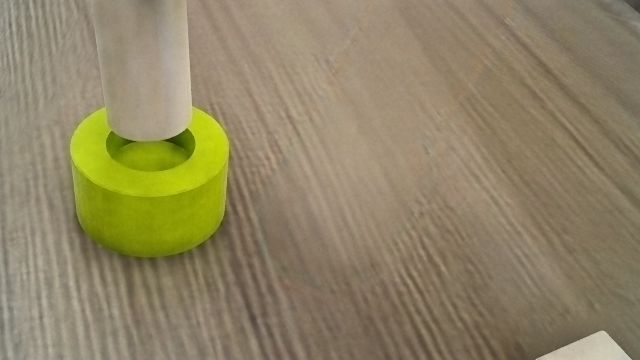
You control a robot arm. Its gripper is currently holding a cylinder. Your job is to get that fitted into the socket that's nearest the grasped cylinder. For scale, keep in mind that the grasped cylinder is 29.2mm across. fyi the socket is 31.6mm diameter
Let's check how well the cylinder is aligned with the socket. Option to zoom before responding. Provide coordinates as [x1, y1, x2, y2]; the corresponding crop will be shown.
[0, 0, 300, 300]
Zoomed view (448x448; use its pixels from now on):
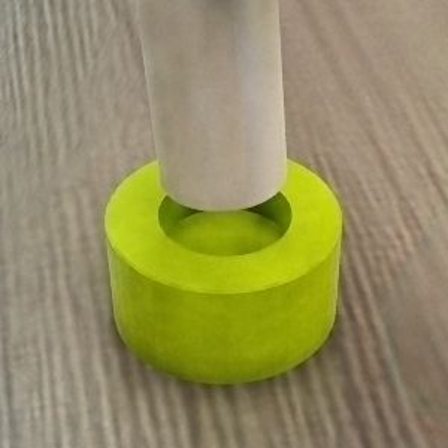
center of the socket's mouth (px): [225, 213]
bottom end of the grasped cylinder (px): [224, 177]
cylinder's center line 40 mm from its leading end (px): [209, 20]
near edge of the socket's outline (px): [226, 256]
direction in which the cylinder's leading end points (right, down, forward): [-0.06, 0.79, 0.62]
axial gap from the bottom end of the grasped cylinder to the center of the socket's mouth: 11.2 mm
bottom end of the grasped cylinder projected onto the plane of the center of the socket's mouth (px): [225, 214]
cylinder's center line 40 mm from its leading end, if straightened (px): [222, 26]
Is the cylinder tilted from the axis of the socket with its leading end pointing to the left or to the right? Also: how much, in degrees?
right, 4°
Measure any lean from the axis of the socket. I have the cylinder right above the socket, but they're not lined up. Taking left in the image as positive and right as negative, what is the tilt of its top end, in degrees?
4°
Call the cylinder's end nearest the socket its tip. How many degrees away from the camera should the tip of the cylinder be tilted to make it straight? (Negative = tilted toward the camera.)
4°
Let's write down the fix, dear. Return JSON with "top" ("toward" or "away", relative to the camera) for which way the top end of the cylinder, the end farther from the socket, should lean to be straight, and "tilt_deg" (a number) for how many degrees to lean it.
{"top": "toward", "tilt_deg": 4}
